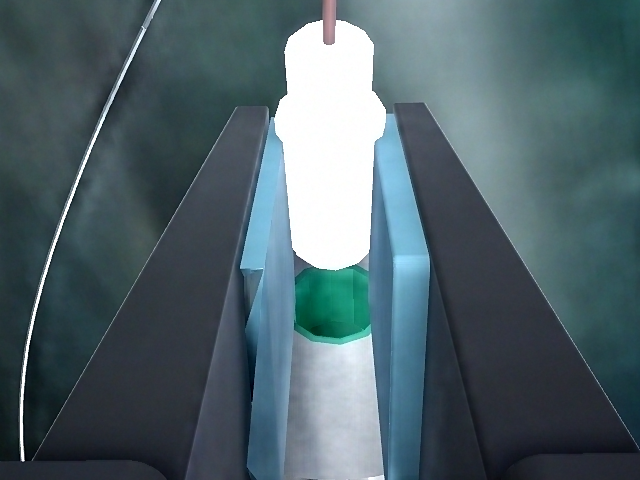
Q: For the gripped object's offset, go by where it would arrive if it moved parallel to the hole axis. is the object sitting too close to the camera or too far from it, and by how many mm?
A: too far from the camera, 3.5 mm

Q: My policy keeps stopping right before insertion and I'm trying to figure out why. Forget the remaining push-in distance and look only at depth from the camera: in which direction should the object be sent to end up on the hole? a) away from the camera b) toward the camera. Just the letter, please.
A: b

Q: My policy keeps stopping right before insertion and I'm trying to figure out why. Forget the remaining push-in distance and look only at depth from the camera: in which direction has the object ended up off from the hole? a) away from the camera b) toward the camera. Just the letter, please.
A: a

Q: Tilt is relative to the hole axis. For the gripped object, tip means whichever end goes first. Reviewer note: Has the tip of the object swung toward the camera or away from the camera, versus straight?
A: The tip has swung 6.0° away from the camera.
